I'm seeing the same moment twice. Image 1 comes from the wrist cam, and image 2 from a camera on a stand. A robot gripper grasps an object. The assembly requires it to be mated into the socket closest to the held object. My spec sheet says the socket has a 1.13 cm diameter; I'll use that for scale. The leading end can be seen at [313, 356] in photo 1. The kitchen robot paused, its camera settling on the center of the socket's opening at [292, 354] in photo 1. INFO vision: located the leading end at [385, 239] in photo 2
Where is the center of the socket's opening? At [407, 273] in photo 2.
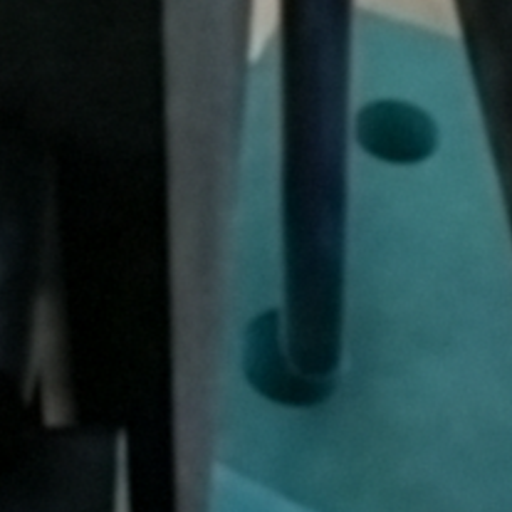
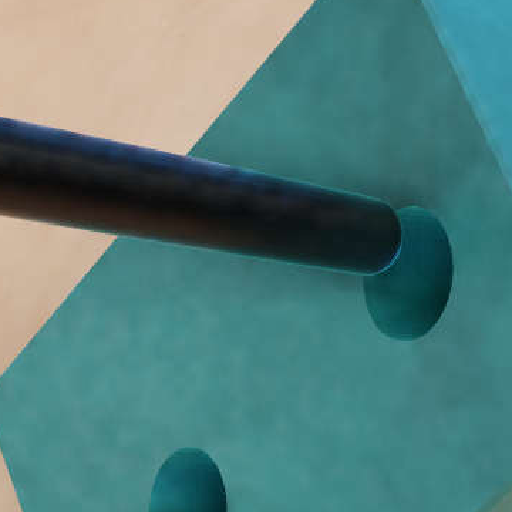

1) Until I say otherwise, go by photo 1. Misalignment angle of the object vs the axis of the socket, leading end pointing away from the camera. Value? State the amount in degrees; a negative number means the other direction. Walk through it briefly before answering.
If it were straight, the object would be seen about 44° from end-on
It's seen about 40° from end-on
Its rear end leans 44 - 40 = 4° towards the camera, so its leading end points away from the camera
=> +4
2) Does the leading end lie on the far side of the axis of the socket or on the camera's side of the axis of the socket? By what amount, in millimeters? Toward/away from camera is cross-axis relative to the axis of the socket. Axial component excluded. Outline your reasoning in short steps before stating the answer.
Photo 1: leading end at [313, 356], socket at [292, 354]
Photo 2: leading end at [385, 239], socket at [407, 273]
Let g be the gap along the axis, d the offset away from photo 1's camera, and s the offset to the right in photo 1
s ≈ 2.1 mm
In photo 1 it looks 0.0 mm out along the axis: 0.69 g + 0.73 d - 0.01 s = 0.0
In photo 2 it looks -2.6 mm across the axis (down is positive): 0.88 d - 0.47 s = -2.6
Solving: g = 2.0 mm, d = -1.8 mm
=> camera's side, 1.8 mm
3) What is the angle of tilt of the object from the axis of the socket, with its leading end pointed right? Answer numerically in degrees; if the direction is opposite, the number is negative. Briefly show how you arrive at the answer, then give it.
Leading end at [313, 356]
30 mm back along its center line: [315, 105]
If it were straight, that would be at [316, 90]
The difference has a component of 1.4 px left
At about 10.4 px/mm, that's 1.4 / 10.4 = 0.1 mm
Its rear end leans asin(0.1 / 30) = 0° that way
=> 0
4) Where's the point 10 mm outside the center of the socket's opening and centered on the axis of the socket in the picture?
[293, 269]
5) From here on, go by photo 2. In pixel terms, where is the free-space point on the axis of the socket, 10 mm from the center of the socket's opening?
[315, 264]
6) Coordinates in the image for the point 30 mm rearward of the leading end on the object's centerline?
[103, 186]
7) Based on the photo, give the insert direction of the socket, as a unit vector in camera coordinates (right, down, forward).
[0.77, 0.09, 0.63]
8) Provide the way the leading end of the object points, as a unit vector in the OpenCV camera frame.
[0.74, 0.15, 0.65]
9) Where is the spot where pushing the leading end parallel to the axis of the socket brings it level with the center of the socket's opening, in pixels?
[402, 241]
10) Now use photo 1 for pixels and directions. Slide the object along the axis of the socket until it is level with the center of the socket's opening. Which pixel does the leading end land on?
[312, 373]
